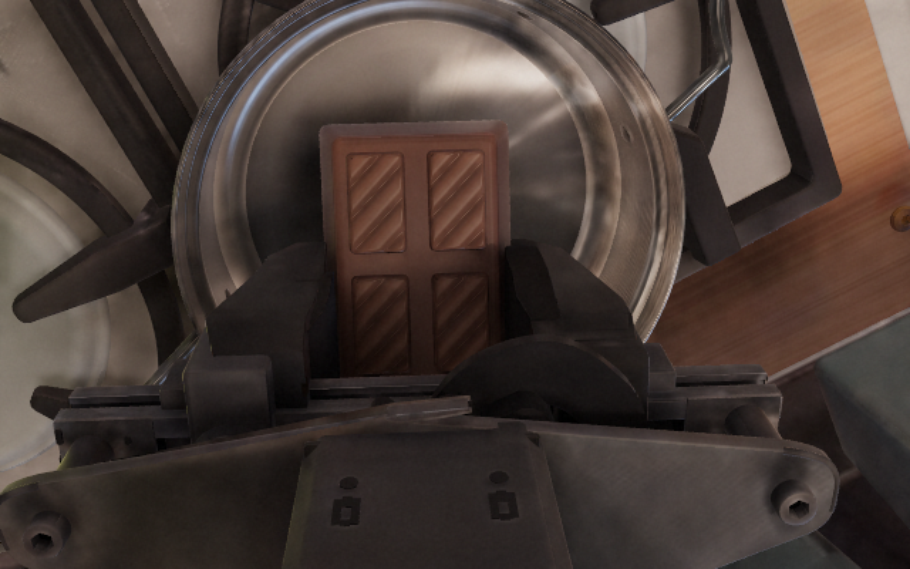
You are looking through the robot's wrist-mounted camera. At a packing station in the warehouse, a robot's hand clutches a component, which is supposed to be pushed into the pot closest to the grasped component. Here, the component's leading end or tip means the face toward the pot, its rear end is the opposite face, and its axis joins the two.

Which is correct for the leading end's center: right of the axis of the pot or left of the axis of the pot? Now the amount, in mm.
Left, 7.8 mm

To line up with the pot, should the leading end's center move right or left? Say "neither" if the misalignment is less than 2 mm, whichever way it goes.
Right

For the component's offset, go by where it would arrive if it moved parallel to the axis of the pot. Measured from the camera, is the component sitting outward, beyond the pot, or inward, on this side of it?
Outward

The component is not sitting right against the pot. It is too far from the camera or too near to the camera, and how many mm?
Too far from the camera, by 8.3 mm.

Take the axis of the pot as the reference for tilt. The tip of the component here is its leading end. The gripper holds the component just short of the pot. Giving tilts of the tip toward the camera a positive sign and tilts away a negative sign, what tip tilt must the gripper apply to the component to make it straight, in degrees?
+14°

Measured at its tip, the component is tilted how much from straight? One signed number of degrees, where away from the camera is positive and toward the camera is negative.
+14°
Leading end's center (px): (419, 312)
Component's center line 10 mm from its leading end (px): (420, 321)
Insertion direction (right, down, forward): [-0.14, -0.33, 0.93]
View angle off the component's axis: 9°
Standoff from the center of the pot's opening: 12.6 mm
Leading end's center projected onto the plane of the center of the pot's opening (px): (413, 289)
